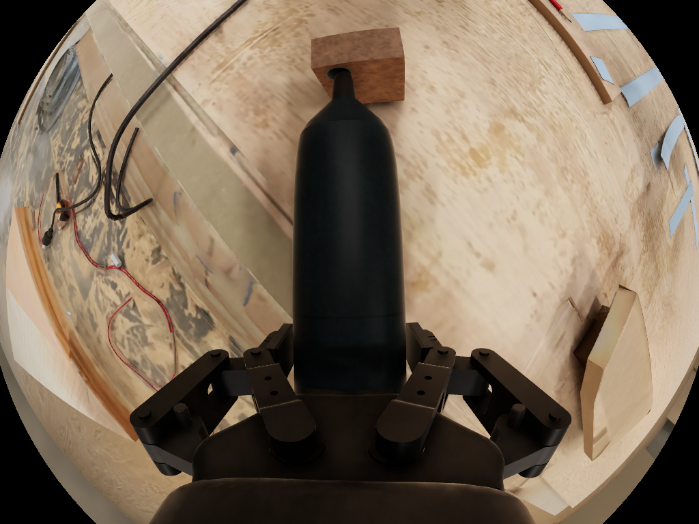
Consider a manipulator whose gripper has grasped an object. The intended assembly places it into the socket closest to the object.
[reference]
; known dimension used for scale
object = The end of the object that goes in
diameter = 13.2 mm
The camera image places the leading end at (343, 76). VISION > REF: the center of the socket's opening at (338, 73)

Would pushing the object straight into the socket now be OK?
No. Swing the object's rear end 14° to the far side, pivoting on its leading end. Move the object 3 mm left. Then guide it straight in.
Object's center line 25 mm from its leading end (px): (344, 103)
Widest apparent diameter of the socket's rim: 23 px
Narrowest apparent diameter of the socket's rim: 12 px
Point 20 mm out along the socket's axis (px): (340, 99)
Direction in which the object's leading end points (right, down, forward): [-0.02, -0.99, 0.11]
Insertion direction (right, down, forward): [-0.05, -0.99, -0.15]
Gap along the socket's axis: 2 mm
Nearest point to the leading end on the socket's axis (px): (339, 76)
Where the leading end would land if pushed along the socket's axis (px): (343, 74)
